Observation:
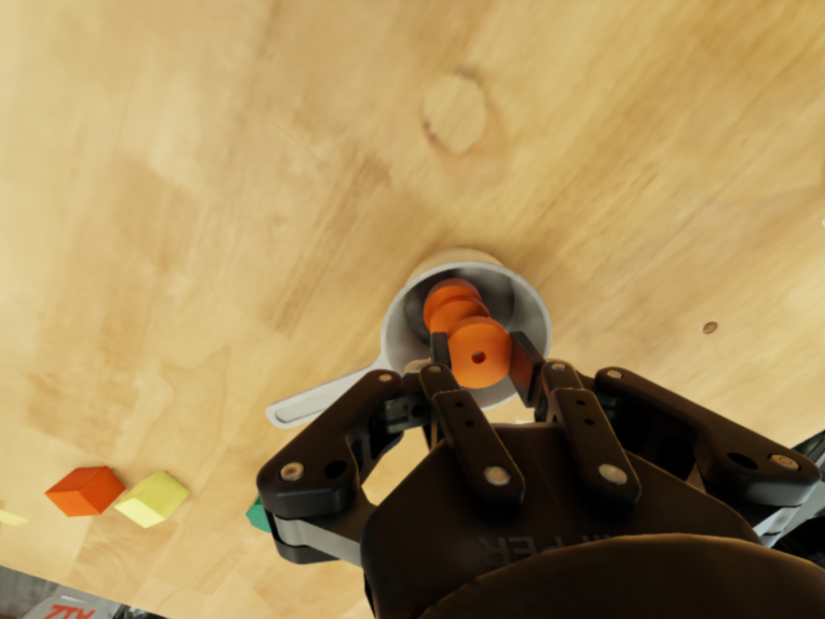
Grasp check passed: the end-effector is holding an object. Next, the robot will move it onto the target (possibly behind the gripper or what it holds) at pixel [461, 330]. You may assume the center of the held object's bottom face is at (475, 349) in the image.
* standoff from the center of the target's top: 22.0 mm

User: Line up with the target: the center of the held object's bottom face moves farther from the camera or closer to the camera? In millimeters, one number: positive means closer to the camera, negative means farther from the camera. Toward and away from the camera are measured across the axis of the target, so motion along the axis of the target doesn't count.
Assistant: 2.0

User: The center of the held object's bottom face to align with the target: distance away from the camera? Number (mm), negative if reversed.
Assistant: -2.0

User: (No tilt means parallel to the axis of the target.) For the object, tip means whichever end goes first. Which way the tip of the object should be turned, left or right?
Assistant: It should be turned to the right.

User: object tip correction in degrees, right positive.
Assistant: 4

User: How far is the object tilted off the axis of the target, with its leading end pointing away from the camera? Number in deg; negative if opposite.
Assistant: 2

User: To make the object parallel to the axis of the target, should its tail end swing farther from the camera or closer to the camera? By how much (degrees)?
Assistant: 2° farther
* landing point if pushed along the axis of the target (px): (471, 331)
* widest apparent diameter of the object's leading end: 70 px
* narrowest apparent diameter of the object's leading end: 62 px
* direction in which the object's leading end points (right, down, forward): [-0.03, -0.43, 0.90]
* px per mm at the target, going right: 1.7
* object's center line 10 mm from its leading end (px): (478, 357)
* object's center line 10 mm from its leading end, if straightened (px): (477, 358)
